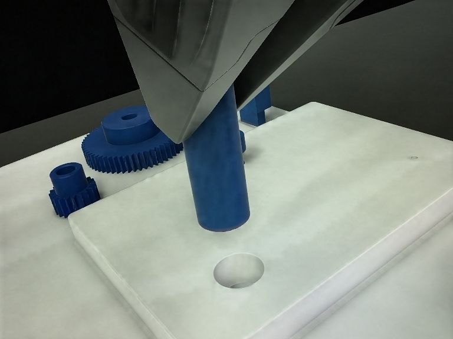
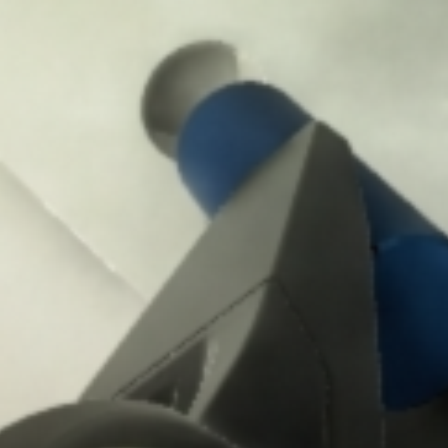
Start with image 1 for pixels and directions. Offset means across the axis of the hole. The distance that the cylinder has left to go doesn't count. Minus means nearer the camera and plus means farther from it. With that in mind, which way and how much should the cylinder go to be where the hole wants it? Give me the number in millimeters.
+1 mm
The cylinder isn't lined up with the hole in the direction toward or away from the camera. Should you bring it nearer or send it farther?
Farther
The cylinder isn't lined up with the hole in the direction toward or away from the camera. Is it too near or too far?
Too near
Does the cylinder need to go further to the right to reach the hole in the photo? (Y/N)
Y
